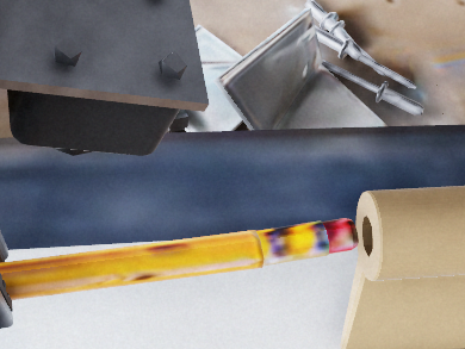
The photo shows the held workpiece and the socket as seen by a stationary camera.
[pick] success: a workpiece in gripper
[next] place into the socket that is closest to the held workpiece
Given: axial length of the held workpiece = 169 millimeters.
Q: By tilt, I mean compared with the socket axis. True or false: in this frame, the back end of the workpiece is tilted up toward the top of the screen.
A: False

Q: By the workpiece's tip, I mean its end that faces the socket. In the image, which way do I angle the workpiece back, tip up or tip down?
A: Tip down

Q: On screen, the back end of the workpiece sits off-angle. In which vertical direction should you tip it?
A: Up

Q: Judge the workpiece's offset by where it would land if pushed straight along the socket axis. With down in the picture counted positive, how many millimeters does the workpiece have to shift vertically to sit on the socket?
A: 1 mm
